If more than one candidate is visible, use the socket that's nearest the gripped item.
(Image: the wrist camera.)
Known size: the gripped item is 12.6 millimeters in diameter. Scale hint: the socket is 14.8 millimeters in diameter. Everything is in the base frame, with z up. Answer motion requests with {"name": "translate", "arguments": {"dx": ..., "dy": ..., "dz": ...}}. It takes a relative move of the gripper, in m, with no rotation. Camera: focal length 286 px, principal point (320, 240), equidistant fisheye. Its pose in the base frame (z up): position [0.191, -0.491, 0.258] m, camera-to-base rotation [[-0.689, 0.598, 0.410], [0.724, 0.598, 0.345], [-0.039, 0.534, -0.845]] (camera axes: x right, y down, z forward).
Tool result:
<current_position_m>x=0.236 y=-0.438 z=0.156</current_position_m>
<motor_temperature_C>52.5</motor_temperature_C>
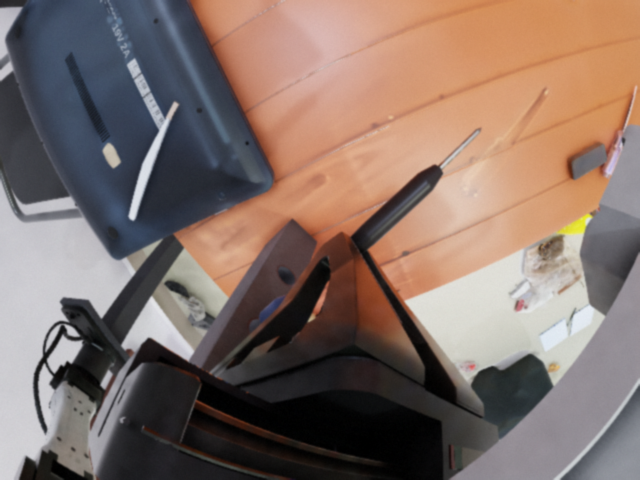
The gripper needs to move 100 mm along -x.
{"name": "translate", "arguments": {"dx": -0.100, "dy": 0.000, "dz": 0.000}}
